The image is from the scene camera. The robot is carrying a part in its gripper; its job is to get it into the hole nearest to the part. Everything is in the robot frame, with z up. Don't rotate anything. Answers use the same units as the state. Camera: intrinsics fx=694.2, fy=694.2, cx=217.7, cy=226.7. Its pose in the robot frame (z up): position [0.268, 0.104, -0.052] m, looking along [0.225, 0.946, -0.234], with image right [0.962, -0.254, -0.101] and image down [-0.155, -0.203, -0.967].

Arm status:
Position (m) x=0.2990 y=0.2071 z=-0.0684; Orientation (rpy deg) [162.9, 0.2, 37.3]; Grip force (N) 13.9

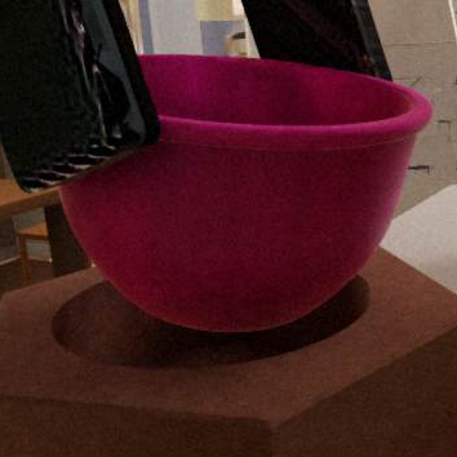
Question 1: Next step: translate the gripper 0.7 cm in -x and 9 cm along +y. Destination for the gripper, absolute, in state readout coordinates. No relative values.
x=0.2920 y=0.2971 z=-0.0684
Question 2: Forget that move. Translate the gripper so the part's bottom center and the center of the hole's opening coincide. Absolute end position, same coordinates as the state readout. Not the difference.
x=0.2978 y=0.2102 z=-0.0719
